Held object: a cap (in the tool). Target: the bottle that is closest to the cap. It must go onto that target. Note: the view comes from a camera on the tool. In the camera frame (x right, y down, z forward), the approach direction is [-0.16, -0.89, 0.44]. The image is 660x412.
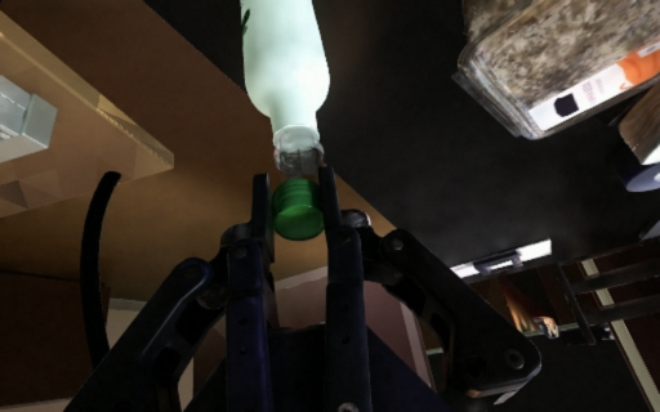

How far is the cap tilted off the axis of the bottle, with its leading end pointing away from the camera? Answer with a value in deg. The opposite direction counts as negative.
17
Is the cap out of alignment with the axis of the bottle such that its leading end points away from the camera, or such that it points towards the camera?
Away
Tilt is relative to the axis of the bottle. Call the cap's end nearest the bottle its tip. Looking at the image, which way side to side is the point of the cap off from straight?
Right
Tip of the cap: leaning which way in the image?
Right
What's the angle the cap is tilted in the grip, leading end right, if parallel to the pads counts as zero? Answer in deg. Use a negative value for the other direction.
-1
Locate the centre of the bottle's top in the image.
x=303, y=184
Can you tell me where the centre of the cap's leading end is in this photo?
x=298, y=197
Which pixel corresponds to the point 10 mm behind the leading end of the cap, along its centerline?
x=299, y=212
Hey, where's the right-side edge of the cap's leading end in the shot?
x=325, y=194
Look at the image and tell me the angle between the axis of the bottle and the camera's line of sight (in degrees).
60
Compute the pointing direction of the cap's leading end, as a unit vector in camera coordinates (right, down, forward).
[-0.10, -0.72, 0.68]
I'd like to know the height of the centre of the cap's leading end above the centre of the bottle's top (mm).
6.9
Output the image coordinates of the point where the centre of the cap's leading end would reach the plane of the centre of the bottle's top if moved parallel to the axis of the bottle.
x=297, y=185
